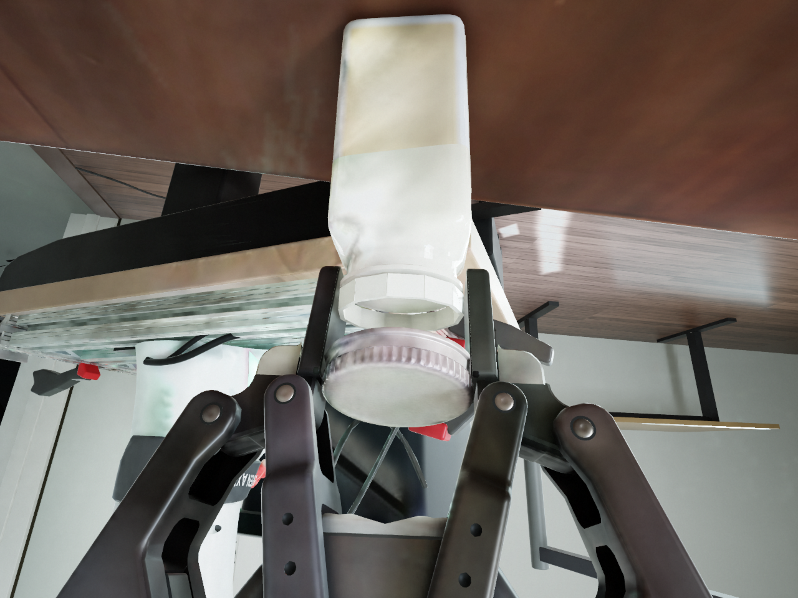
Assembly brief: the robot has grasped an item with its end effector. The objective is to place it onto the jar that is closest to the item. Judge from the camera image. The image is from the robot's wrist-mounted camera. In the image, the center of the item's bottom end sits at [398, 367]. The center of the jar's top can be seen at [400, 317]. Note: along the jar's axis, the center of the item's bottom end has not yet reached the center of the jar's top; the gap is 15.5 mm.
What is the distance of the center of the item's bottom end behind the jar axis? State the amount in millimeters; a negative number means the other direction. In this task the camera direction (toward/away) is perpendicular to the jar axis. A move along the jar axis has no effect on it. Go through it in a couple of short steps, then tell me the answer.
Leading end at [398, 367], jar at [400, 317]
Gap along the axis ≈ 15.5 mm
Pushed straight on, it lands at [400, 317]
Its miss has a component of 0.1 px away from the viewer
Scale that way ≈ 0.94 px/mm
Offset = 0.1 / 0.94 = 0.1 mm
So: 0.1
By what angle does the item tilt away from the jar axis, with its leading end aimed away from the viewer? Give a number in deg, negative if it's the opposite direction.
18
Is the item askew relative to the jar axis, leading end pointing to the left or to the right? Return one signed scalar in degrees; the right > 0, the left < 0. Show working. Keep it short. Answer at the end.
Leading end at [398, 367]
10 mm back along its center line: [397, 399]
If it were straight, that would be at [397, 402]
The difference has a component of 0.8 px to the left
At about 3.52 px/mm, that's 0.8 / 3.52 = 0.2 mm
Its back end leans asin(0.2 / 10) = 1° that way, so its leading end points to the right
So: 1
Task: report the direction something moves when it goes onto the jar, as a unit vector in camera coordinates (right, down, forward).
[0.03, -0.94, 0.33]
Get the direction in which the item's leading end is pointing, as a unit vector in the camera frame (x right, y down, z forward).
[0.05, -0.79, 0.61]
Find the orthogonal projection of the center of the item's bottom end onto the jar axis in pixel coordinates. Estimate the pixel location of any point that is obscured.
[399, 367]
